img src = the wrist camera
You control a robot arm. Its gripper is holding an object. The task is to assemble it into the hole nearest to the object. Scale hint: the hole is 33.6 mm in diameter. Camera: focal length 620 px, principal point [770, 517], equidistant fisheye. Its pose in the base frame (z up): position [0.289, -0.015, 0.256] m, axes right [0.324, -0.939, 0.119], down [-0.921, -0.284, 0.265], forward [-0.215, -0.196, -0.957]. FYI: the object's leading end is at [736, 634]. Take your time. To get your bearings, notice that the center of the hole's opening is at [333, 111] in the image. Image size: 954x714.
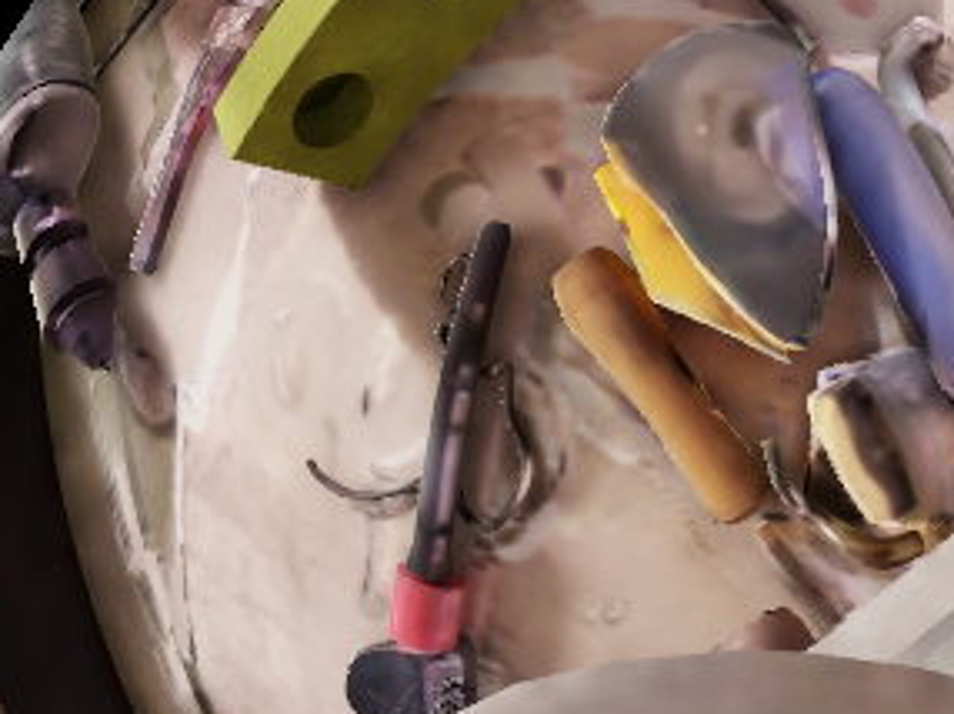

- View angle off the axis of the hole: 38°
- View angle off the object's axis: 82°
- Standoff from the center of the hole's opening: 231.4 mm
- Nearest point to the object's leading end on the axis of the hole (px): [715, 651]
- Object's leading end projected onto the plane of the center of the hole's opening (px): [349, 100]
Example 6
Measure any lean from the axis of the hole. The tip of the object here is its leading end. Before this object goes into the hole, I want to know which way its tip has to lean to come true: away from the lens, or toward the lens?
Toward the lens
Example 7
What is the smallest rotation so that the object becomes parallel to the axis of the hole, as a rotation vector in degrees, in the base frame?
[13, -9, -1]
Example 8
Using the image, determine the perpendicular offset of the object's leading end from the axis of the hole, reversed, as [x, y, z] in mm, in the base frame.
[-5.5, 4.1, 1.7]
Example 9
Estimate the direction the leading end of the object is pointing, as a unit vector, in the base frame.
[0.45, 0.73, -0.51]
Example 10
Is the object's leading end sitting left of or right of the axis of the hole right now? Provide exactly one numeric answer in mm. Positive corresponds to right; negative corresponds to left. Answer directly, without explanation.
7.0
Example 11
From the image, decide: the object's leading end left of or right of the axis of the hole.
Right
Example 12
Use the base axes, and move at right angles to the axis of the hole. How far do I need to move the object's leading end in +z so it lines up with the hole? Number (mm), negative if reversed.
1.7
